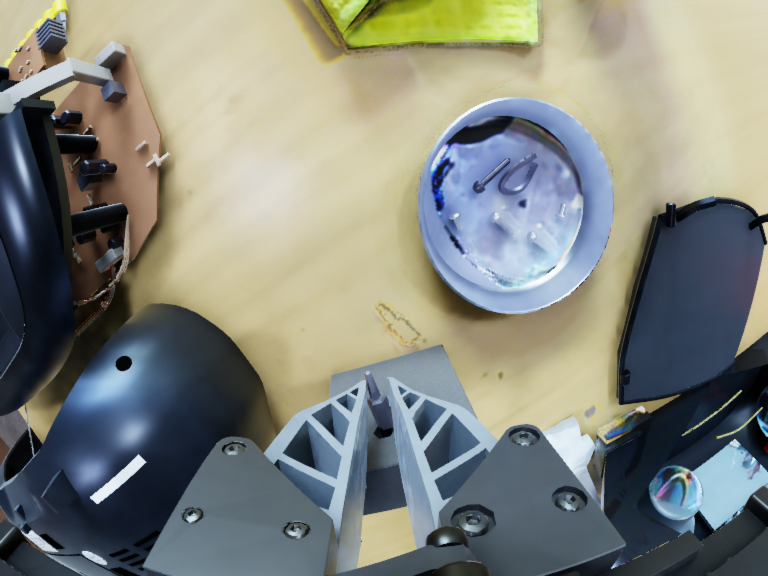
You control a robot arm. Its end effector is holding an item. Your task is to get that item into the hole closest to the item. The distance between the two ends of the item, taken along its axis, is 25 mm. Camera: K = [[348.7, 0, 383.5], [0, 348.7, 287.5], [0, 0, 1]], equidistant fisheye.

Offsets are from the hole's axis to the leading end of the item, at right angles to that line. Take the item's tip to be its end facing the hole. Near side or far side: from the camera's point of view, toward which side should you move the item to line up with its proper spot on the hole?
Near side
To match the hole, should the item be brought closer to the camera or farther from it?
Closer
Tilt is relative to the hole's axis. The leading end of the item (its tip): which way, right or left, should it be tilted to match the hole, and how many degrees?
Left, 1.8°
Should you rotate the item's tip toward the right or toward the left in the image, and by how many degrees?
Toward the left, 1.8°
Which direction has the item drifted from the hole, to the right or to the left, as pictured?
It has drifted to the right.
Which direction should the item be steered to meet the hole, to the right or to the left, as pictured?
It should be steered to the left.
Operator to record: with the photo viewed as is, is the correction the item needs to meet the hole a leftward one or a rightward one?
Leftward
